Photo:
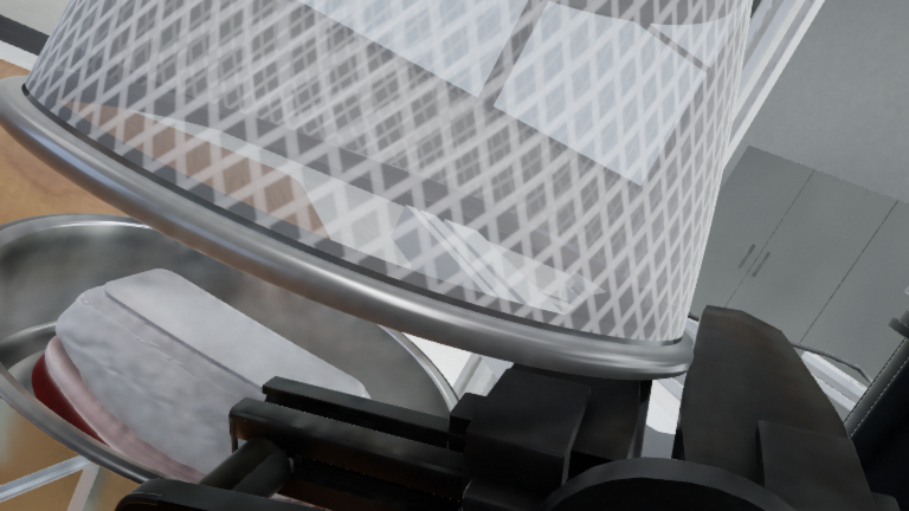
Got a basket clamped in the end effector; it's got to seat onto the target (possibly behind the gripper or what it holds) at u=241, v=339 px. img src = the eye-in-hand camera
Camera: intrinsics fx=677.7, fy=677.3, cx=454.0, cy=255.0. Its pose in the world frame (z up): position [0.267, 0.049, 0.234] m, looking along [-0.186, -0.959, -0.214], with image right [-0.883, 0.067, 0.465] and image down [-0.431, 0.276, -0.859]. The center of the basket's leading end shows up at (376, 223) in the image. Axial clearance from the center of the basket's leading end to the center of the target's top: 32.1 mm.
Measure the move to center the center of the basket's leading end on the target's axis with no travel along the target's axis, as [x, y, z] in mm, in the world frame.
[12.3, -4.8, 0.0]
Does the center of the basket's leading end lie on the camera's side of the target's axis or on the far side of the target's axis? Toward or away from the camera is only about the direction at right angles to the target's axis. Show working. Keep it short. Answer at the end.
Bottom at (376, 223), target at (241, 339)
Gap along the axis ≈ 32.1 mm
Pushed straight on, it lands at (298, 377)
Its miss has a component of 11.9 px towards the camera
Scale that way ≈ 2.53 px/mm
Offset = 11.9 / 2.53 = 4.7 mm
Final answer: camera's side
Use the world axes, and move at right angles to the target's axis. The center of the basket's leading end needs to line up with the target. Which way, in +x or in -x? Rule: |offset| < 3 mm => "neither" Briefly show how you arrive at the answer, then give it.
Move right ≈ -12.3 mm, along [-1.00, 0.01, 0.00]
Move away from the camera ≈ 4.7 mm, along [-0.01, -1.00, 0.00]
x: -12.3 × -1.0 + 4.7 × -0.01 = 12.3 mm
Final answer: +x
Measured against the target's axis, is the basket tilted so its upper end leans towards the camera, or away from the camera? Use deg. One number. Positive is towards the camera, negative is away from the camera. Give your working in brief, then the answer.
If it were straight, the basket would be seen about 77° from end-on
It's seen about 80° from end-on
Its upper end leans 80 - 77 = 3° away from the camera, so its bottom points towards the camera
Final answer: -3
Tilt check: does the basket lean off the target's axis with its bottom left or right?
right
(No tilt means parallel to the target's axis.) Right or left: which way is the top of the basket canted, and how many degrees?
Left, 6 degrees
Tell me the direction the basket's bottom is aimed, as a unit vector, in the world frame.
[-0.10, 0.06, -0.99]
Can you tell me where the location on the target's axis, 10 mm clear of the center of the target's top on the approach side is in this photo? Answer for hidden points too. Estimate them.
(263, 293)
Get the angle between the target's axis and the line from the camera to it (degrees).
64°
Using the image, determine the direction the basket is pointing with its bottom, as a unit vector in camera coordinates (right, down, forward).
[-0.37, 0.91, 0.17]
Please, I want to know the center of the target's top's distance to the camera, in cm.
13.2 cm
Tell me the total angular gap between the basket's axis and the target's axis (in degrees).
7°
